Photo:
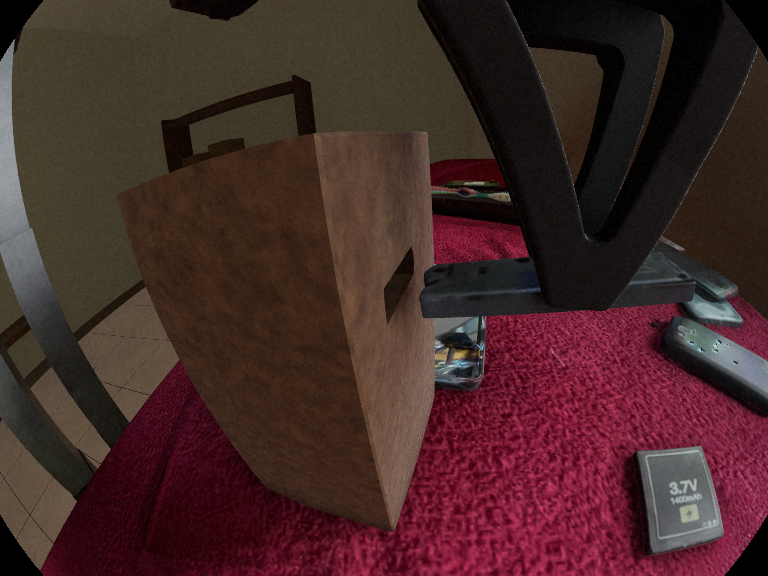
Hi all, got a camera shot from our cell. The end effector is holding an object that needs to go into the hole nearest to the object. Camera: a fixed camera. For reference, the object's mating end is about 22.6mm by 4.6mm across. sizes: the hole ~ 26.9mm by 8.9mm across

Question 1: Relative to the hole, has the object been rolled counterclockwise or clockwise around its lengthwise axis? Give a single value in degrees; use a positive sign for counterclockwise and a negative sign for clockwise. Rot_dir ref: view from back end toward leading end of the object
-2
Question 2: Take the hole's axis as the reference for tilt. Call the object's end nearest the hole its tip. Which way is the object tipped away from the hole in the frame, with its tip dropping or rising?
dropping
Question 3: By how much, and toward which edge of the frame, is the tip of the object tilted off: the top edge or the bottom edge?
7° toward the bottom edge
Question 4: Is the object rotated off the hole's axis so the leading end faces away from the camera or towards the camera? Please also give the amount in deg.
3 deg away
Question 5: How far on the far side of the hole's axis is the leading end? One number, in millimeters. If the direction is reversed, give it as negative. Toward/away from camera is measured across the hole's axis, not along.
1
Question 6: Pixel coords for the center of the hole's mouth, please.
x=401, y=279
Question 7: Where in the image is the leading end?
x=421, y=288
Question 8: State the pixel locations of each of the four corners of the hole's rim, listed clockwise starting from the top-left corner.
x=412, y=243, x=414, y=272, x=387, y=325, x=383, y=289
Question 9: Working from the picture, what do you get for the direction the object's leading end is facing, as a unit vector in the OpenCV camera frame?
[-0.93, 0.07, 0.36]
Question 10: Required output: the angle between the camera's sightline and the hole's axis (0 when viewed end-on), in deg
75
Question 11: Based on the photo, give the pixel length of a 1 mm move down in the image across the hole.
4.1
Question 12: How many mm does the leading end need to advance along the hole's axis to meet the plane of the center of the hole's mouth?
5 mm
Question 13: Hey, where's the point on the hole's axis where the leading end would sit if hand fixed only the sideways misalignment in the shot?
x=421, y=280
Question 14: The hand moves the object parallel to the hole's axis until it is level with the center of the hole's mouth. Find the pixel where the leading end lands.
x=402, y=287
